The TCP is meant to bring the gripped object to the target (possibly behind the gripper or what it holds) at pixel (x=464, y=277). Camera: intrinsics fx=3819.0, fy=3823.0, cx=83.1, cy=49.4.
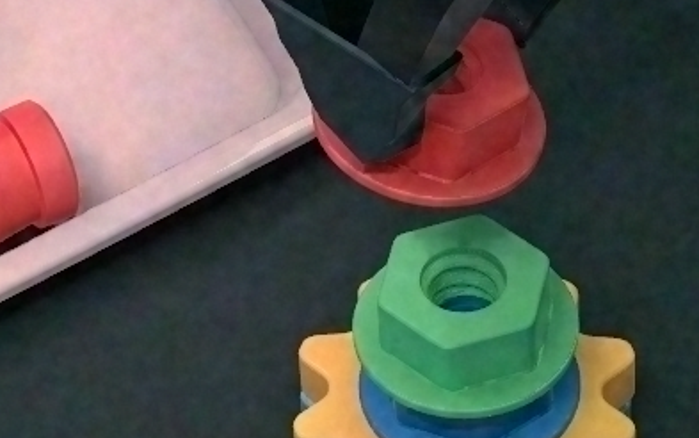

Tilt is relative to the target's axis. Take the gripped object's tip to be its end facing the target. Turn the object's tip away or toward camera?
away

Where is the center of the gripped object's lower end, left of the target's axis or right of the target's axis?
Left

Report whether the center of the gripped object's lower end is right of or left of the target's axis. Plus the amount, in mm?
Left, 5 mm

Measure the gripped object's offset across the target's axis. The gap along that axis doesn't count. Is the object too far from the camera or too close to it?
Too far from the camera, by 7 mm.

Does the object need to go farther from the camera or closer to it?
Closer to the camera, by 7 mm.

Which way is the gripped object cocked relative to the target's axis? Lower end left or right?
Left

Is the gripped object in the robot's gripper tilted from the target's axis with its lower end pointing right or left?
Left
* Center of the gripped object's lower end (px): (427, 123)
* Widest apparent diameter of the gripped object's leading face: 235 px
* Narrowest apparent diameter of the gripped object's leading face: 163 px
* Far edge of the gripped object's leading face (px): (424, 42)
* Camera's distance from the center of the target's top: 57.7 cm
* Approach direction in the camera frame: [0.09, 0.70, 0.71]
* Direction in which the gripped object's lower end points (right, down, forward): [-0.08, 0.71, 0.70]
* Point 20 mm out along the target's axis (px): (461, 188)
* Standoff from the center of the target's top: 26 mm
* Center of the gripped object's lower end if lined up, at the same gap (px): (460, 158)
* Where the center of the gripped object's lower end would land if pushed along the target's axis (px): (432, 242)
